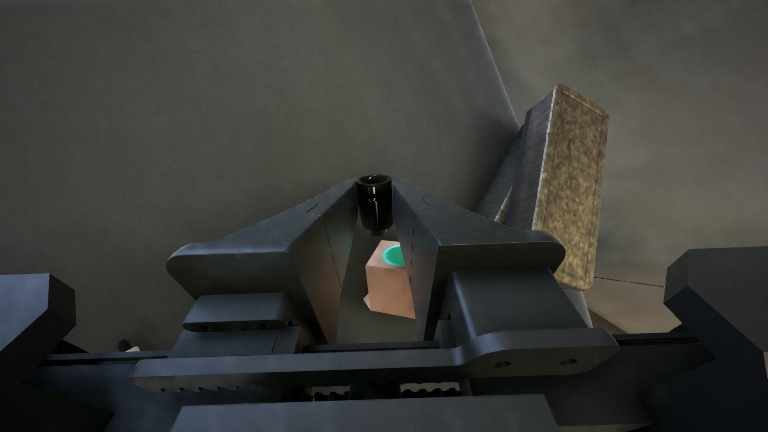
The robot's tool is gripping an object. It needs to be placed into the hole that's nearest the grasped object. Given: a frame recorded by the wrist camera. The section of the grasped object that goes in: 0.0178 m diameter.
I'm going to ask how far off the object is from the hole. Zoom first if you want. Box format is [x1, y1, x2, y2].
[300, 160, 440, 300]
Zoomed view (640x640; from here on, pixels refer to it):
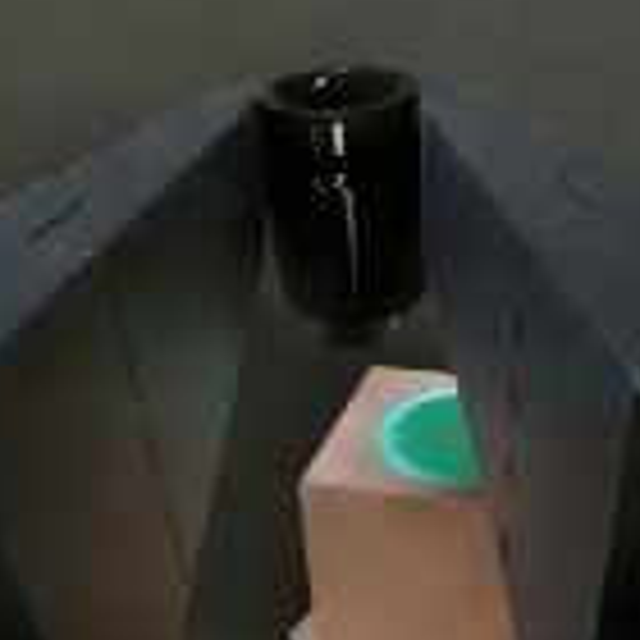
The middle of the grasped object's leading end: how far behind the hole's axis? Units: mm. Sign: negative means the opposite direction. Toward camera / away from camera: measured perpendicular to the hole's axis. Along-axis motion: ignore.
-3
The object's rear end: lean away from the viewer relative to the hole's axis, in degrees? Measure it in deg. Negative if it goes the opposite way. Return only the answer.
-1
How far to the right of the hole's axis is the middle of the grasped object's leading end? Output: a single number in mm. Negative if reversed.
-12
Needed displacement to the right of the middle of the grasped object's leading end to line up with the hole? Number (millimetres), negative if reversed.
12
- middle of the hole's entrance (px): (465, 432)
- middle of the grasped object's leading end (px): (357, 330)
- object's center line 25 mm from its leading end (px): (341, 127)
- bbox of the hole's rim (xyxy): [392, 394, 539, 476]
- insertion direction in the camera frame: [0.07, 0.91, 0.40]
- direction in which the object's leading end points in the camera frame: [0.06, 0.90, 0.42]
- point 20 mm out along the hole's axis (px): (459, 289)
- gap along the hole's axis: 17 mm
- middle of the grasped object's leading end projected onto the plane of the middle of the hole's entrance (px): (368, 450)
